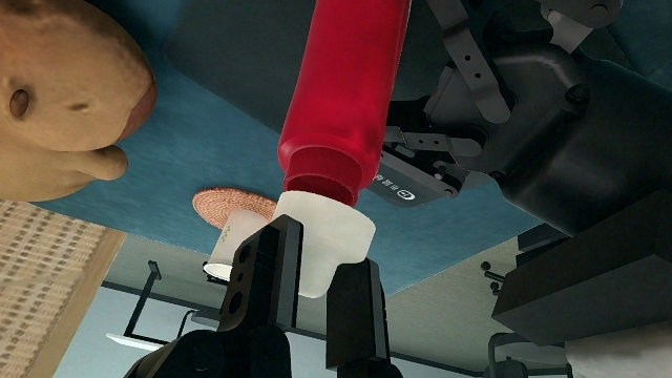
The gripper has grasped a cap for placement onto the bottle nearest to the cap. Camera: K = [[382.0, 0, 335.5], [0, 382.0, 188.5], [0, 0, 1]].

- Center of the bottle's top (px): [319, 194]
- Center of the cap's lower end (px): [328, 212]
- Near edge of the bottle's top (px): [323, 174]
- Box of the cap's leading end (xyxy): [281, 190, 376, 232]
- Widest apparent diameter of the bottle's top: 77 px
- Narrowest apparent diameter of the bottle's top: 37 px
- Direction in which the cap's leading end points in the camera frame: [0.33, -0.89, 0.32]
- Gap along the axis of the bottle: 0.006 m
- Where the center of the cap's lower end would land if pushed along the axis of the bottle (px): [330, 199]
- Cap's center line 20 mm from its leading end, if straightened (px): [317, 261]
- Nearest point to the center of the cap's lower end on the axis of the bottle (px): [316, 208]

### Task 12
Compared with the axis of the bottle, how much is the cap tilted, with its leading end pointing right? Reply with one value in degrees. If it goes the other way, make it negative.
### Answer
7.8

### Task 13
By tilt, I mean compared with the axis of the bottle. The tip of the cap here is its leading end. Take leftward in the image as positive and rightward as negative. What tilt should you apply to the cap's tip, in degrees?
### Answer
7.8°

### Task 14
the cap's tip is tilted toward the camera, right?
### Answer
yes

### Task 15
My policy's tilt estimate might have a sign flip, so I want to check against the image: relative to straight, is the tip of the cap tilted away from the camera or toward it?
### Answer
The tip is tilted toward the camera.

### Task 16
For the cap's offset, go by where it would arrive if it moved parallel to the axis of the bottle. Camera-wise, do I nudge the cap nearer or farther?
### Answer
nearer

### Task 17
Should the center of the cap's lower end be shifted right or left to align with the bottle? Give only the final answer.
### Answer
Left

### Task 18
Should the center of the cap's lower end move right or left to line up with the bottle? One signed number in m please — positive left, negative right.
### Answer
0.005
